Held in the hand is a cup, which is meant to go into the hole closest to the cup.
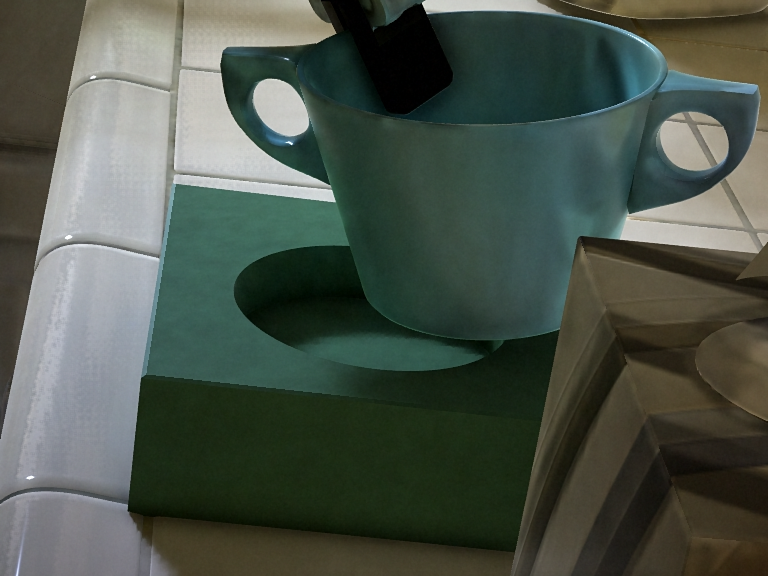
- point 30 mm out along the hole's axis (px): (386, 206)
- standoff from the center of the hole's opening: 10.5 mm
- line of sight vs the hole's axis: 65°

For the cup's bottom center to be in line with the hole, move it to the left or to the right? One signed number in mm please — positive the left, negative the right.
30.0

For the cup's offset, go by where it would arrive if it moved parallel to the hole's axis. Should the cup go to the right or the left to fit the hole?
It should go to the left.
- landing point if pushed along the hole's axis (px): (477, 325)

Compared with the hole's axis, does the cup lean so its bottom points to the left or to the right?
right
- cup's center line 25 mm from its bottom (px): (483, 206)

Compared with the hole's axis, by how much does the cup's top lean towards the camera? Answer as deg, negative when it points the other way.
0

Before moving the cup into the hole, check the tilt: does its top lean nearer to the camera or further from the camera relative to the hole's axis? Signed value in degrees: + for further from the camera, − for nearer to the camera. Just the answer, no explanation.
0
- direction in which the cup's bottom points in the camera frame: [0.02, 0.91, 0.41]
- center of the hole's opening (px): (371, 304)

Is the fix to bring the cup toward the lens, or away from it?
Away from the lens, 1.8 mm.

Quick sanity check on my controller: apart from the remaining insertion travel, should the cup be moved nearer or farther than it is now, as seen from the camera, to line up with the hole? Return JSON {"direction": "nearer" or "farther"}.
{"direction": "farther"}
